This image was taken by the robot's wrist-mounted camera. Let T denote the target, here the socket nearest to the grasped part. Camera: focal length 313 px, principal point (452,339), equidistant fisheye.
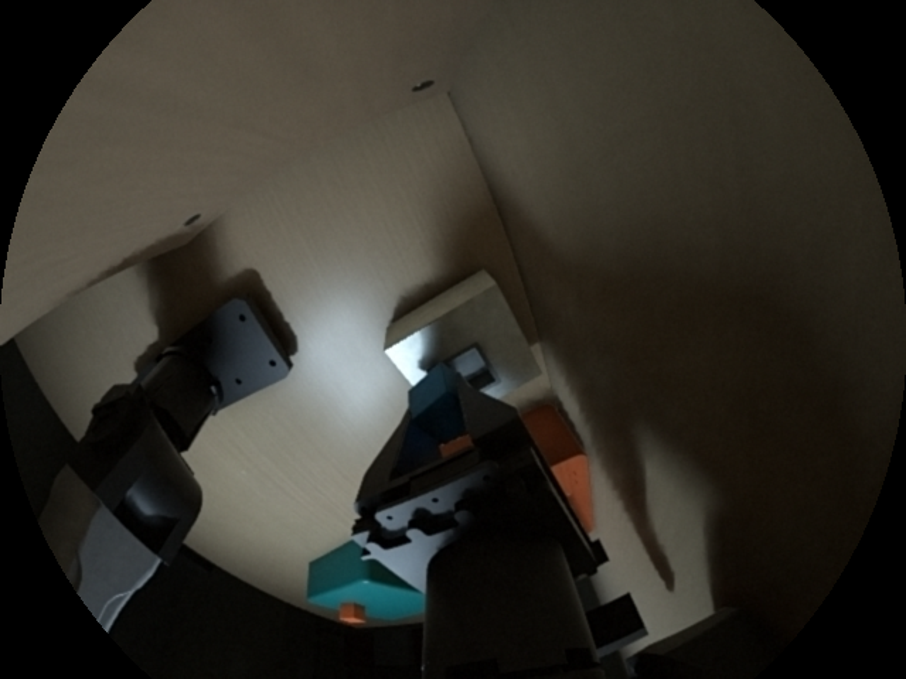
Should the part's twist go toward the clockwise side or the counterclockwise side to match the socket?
clockwise
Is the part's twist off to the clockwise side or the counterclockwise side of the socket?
counterclockwise
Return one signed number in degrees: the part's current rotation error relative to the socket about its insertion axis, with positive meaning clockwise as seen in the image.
-14
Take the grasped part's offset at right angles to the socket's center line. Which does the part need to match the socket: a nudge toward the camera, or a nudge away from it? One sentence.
It needs a nudge away from the camera.
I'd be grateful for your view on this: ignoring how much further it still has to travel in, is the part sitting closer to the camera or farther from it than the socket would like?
closer
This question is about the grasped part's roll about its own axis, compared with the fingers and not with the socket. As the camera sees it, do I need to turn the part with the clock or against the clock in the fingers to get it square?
with
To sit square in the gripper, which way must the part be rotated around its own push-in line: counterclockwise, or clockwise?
It must be rotated clockwise, by 14 degrees.
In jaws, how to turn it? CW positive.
+14°
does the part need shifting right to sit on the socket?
yes
